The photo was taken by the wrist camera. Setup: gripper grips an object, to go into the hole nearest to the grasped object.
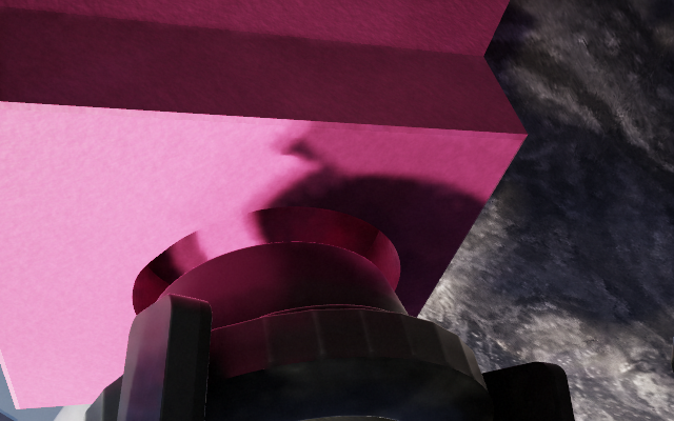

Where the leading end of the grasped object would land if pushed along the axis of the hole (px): [269, 288]
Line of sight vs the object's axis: 57°

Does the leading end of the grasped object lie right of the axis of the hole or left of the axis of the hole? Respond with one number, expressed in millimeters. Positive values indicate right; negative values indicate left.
-0.3

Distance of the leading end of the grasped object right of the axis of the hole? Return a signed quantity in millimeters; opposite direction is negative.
-0.3

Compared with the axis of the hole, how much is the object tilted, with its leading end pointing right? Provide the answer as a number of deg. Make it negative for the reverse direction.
-1

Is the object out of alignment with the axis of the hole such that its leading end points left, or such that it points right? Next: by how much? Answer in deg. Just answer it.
Left, 1°
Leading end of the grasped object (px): [273, 320]
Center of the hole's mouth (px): [271, 294]
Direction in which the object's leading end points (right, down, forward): [-0.20, -0.71, 0.67]

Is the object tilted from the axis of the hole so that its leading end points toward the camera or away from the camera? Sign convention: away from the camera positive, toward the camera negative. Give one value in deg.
3

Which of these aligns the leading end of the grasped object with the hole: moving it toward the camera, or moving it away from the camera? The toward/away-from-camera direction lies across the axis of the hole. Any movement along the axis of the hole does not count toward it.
Away
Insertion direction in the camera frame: [-0.18, -0.75, 0.64]
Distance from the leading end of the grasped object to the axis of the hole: 3.1 mm
